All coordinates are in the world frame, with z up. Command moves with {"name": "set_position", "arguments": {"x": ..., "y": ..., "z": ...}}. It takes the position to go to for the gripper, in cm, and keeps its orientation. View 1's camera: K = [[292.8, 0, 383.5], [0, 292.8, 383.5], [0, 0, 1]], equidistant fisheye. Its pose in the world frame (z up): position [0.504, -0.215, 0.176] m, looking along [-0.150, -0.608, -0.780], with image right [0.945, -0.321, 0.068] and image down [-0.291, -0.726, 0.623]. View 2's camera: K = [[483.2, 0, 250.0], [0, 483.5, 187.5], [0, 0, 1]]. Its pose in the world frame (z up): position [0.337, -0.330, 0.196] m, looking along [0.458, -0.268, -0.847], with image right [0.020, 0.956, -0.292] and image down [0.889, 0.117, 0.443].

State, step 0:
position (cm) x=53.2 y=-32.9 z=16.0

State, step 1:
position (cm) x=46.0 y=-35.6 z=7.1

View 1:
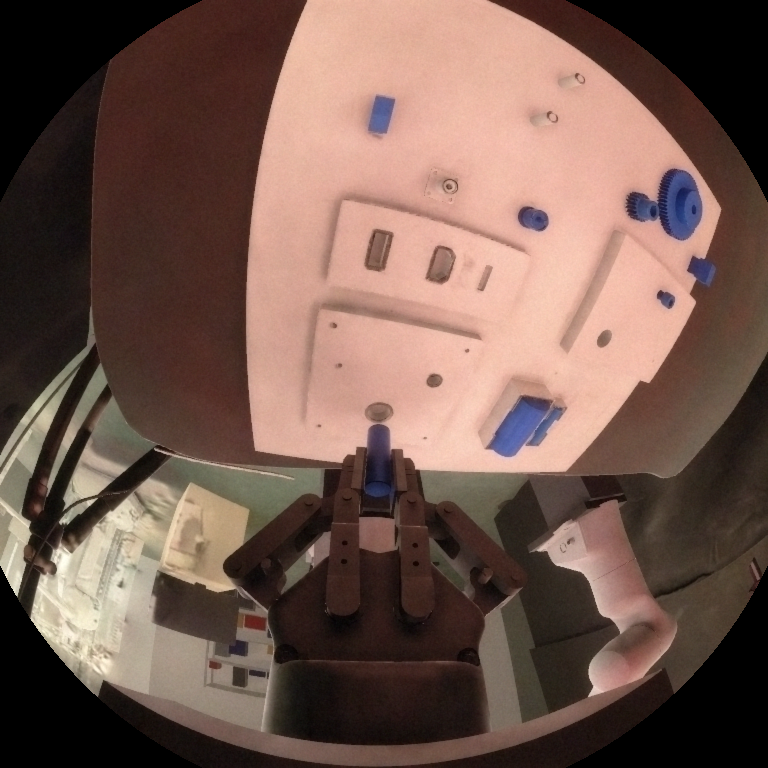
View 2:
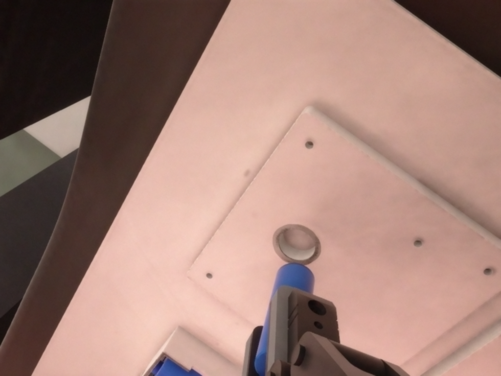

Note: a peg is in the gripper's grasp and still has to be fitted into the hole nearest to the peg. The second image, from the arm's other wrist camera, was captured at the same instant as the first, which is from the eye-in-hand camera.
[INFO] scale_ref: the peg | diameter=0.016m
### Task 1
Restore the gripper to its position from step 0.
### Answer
{"name": "set_position", "arguments": {"x": 53.2, "y": -32.9, "z": 16.0}}
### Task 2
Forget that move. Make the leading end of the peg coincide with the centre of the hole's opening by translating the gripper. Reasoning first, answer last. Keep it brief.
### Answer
Now at x=46.0 y=-35.6 z=7.1
Move by x=0.0 y=-0.5 z=-2.4
x: 46.0 + 0.0 = 46.0
y: -35.6 - 0.5 = -36.1
z: 7.1 - 2.4 = 4.7
=> {"name": "set_position", "arguments": {"x": 46.0, "y": -36.1, "z": 4.7}}
